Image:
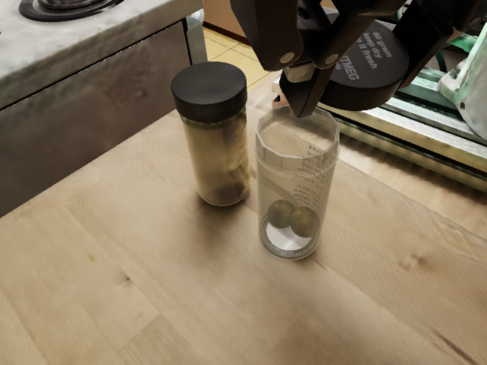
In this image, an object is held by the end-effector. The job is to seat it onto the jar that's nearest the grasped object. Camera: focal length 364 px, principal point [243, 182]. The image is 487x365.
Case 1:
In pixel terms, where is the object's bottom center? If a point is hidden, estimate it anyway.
[343, 70]
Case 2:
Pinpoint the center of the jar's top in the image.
[297, 129]
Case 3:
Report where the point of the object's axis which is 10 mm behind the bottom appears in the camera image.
[350, 53]
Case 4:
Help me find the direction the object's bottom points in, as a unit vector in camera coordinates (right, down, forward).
[-0.08, 0.50, 0.86]
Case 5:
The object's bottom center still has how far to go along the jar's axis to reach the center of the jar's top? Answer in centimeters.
3.06 cm
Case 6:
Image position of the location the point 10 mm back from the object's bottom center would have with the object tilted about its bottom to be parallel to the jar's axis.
[346, 51]
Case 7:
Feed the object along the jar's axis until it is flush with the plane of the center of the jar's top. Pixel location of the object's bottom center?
[335, 121]
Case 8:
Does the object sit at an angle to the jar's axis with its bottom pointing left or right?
left
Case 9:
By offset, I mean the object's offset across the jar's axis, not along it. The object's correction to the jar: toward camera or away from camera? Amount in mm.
Toward camera, 8.9 mm.
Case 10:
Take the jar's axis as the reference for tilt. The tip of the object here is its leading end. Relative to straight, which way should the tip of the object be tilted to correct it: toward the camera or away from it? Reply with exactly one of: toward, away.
toward
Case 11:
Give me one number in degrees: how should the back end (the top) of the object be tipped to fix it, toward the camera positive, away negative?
-9°
